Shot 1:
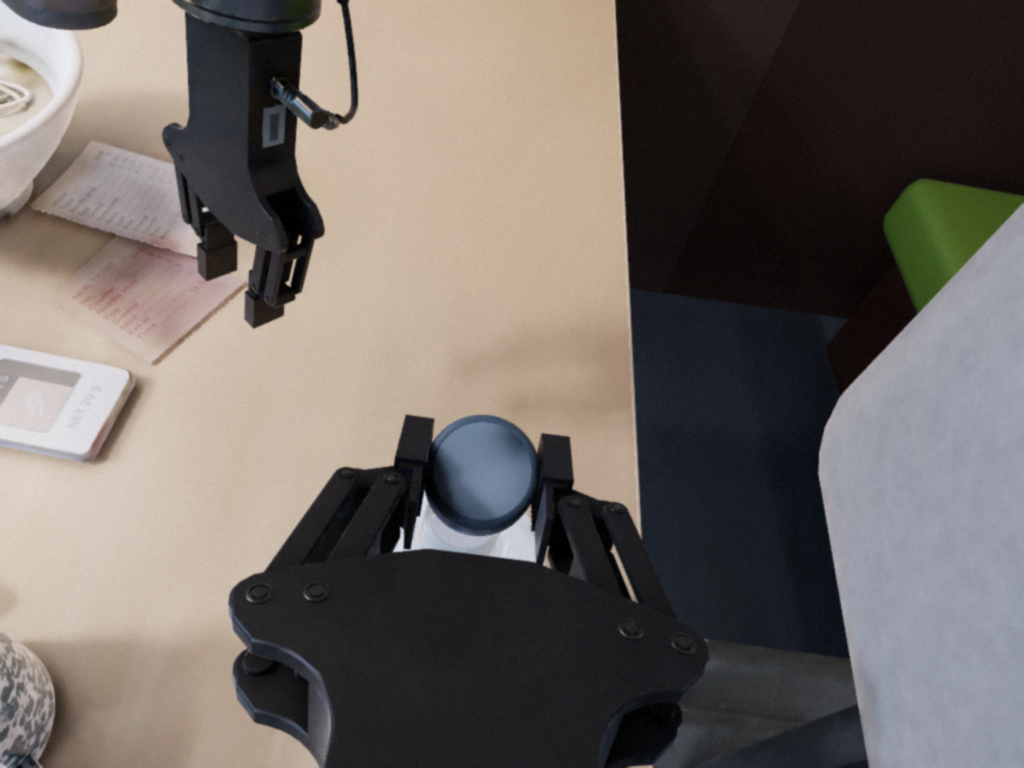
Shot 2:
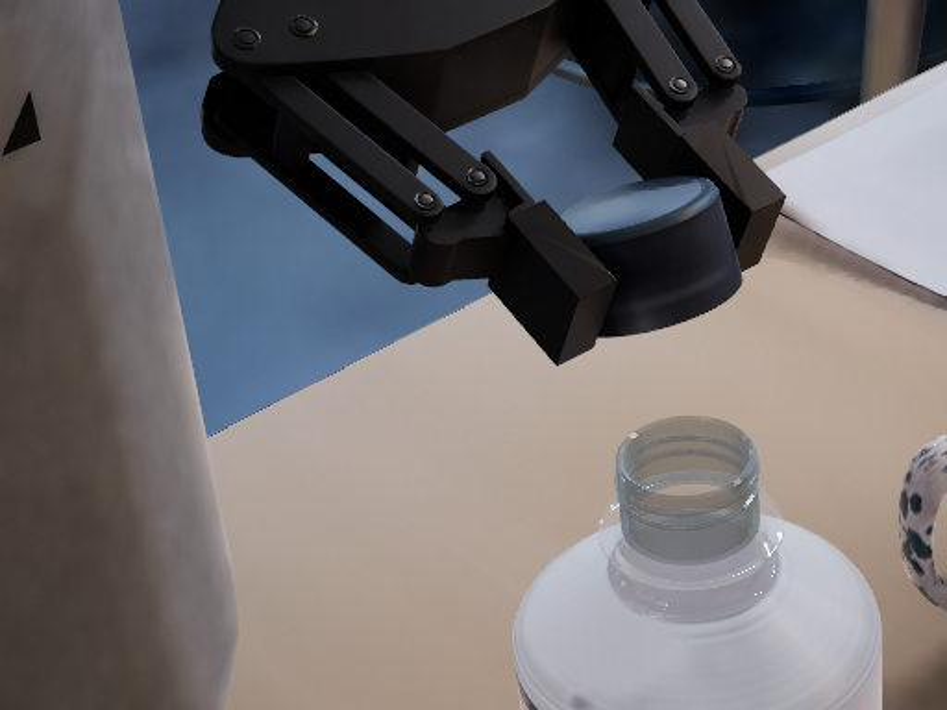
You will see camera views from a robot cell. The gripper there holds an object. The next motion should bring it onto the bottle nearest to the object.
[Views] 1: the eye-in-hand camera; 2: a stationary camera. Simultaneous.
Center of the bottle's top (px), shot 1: (464, 513)
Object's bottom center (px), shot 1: (479, 480)
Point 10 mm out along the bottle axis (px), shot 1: (467, 500)
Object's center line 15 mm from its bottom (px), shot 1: (482, 471)
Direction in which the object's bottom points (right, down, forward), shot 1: [-0.09, 0.28, 0.96]
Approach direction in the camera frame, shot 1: [-0.15, 0.56, 0.81]
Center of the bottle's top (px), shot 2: (685, 454)
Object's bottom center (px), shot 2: (654, 303)
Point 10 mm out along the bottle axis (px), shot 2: (682, 408)
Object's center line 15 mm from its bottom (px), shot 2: (631, 219)
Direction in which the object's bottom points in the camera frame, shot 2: [0.27, 0.92, 0.29]
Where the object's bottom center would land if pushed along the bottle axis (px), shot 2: (665, 450)
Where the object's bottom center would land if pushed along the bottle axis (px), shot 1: (468, 524)
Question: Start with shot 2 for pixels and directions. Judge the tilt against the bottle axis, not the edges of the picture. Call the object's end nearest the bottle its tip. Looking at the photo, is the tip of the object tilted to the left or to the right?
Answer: To the right.
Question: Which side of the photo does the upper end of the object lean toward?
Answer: The left.
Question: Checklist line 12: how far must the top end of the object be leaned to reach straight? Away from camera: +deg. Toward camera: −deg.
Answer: -15.5°
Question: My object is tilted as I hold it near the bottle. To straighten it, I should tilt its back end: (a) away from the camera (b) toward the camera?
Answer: b
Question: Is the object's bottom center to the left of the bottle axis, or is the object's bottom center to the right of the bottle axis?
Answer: Left
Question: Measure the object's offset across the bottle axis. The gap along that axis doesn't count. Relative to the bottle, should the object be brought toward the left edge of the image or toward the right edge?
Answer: It should be brought toward the right edge.
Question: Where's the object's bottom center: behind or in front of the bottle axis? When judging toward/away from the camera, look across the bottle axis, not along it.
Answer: Behind
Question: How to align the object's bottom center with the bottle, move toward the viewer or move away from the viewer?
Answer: Toward
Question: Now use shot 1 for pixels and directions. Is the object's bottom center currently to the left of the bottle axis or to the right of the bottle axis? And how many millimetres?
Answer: Right, 2.0 mm
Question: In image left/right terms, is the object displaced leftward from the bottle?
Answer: No
